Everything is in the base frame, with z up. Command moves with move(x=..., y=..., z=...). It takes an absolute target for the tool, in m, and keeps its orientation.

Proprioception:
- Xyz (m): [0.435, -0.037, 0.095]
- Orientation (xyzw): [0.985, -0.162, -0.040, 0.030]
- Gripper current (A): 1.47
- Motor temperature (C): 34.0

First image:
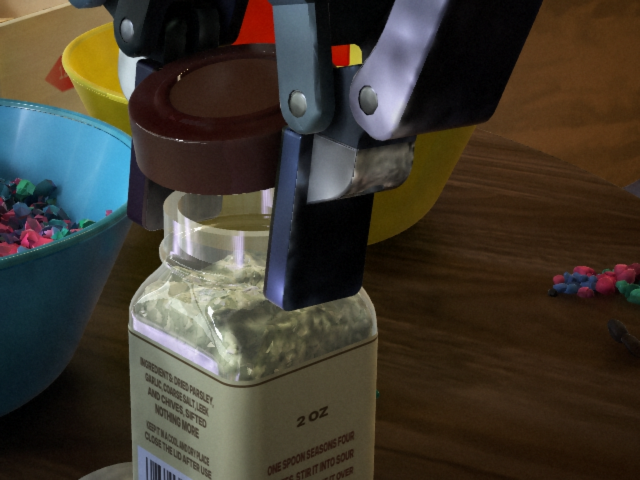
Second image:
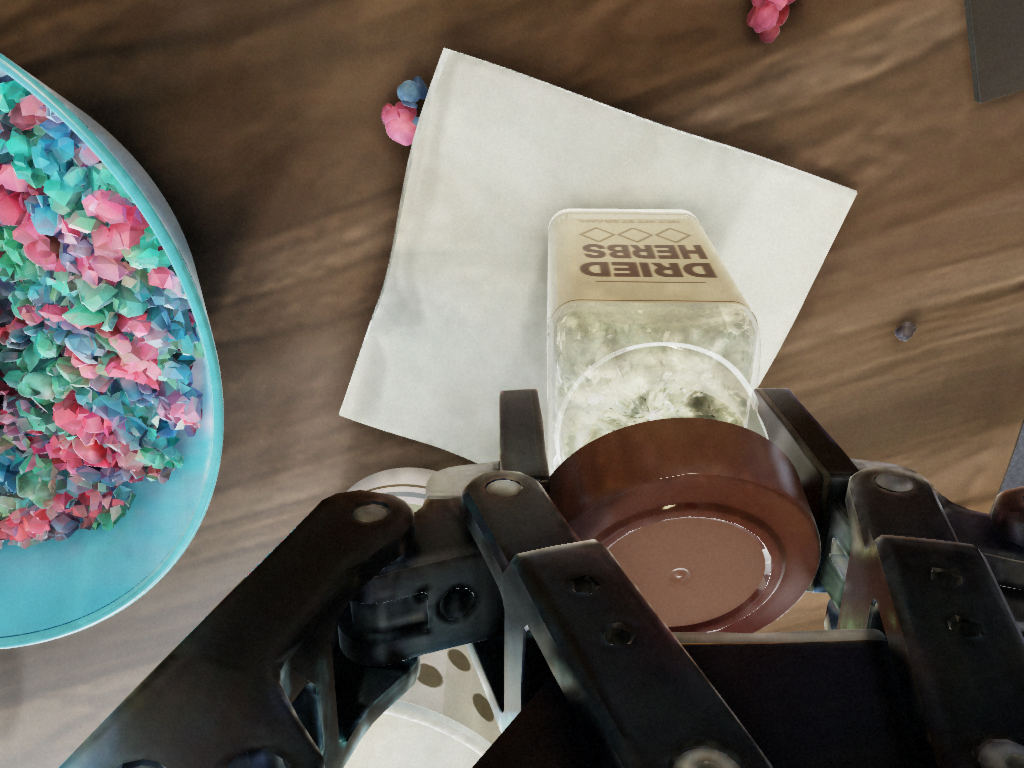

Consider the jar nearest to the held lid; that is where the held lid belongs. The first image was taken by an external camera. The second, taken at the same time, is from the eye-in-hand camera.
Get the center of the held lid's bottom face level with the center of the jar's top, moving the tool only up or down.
move(x=0.435, y=-0.037, z=0.081)

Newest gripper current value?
1.47 A

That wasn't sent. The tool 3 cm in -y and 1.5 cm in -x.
move(x=0.420, y=-0.067, z=0.095)
